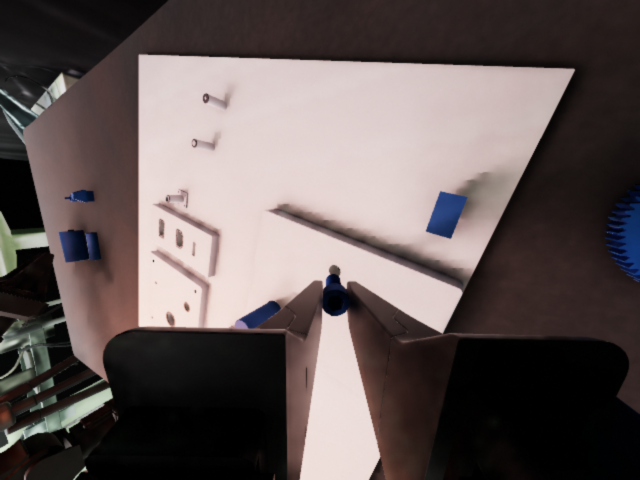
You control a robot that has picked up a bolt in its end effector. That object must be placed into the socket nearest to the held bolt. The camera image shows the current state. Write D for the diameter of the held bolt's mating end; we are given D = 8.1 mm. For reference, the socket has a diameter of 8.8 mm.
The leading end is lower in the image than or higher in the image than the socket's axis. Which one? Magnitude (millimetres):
Higher, 6 mm
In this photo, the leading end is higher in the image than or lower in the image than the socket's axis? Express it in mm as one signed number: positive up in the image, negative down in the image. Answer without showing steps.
+6
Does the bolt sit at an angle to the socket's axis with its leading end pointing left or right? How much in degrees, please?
Left, 28.1°
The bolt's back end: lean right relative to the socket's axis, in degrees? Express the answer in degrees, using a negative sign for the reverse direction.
+28.1
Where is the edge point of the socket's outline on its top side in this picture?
[334, 265]
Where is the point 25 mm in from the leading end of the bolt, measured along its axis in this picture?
[335, 299]
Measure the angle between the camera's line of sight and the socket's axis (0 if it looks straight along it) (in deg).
30.7°
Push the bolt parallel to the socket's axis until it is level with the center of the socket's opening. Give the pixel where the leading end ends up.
[353, 266]
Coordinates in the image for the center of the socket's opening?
[334, 271]
